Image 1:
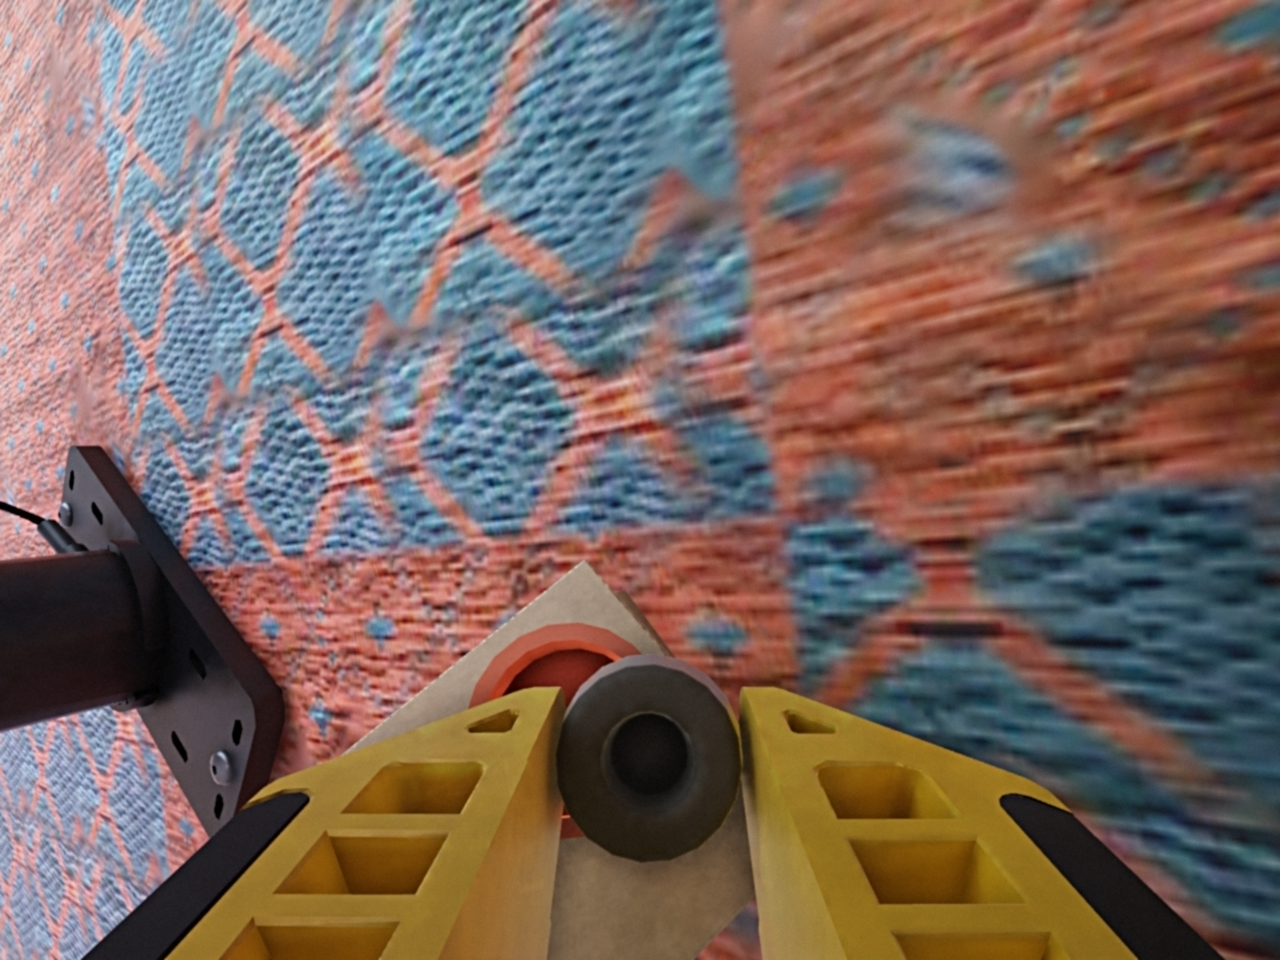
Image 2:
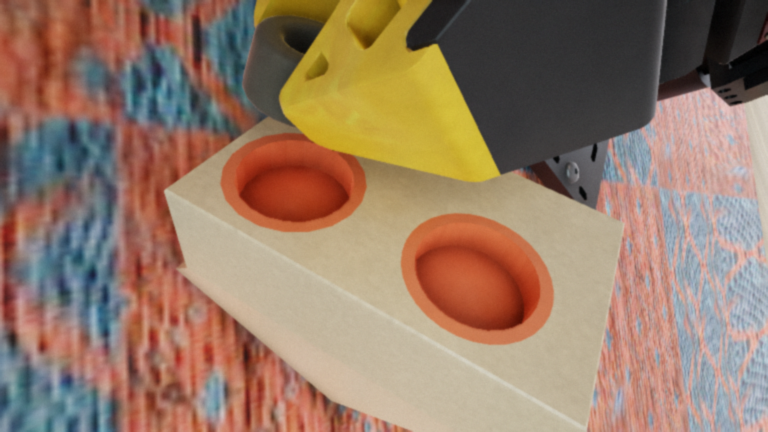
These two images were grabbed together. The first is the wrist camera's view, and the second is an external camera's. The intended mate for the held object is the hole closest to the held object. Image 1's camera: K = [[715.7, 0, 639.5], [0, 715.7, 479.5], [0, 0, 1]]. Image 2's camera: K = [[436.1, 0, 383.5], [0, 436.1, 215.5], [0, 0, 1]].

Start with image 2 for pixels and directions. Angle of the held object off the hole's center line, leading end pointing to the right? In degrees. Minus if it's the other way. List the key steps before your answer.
Leading end at (299, 97)
10 mm back along its center line: (308, 58)
If it were straight, that would be at (300, 57)
The difference has a component of 8.4 px to the right
At about 4.78 px/mm, that's 8.4 / 4.78 = 1.8 mm
Its back end leans asin(1.8 / 10) = 10° that way, so its leading end points to the left
=> -10
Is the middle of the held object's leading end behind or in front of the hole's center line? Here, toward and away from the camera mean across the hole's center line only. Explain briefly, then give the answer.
Leading end at (299, 97), hole at (296, 177)
Gap along the axis ≈ 12.3 mm
Pushed straight in, it lands at (298, 139)
Its miss has a component of 37.6 px away from the viewer
Scale that way ≈ 2.76 px/mm
Offset = 37.6 / 2.76 = 13.6 mm
=> behind
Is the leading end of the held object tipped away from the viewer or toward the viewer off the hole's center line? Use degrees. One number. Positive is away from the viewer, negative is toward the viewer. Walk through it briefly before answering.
If it were straight, the held object would be seen about 56° from end-on
It's seen about 58° from end-on
Its back end leans 58 - 56 = 2° away from the viewer, so its leading end points toward the viewer
=> -2
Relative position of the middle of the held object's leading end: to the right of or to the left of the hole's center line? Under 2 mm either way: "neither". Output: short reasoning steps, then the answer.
Leading end at (299, 97), hole at (296, 177)
Gap along the axis ≈ 12.3 mm
Pushed straight in, it lands at (298, 139)
Its miss has a component of 2.2 px to the right
Scale that way ≈ 4.25 px/mm
Offset = 2.2 / 4.25 = 0.5 mm
=> neither
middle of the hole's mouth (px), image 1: (567, 724)
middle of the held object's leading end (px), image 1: (650, 746)
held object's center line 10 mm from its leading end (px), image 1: (648, 757)
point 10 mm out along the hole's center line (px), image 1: (560, 719)
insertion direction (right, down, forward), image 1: [0.01, 0.39, 0.92]
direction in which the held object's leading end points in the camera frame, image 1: [0.03, 0.22, 0.97]
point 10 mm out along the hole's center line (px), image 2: (296, 143)
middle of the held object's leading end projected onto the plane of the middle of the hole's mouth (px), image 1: (649, 750)
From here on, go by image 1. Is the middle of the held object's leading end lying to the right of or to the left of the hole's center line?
right
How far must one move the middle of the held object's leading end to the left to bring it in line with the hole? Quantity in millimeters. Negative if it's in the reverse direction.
+13.1
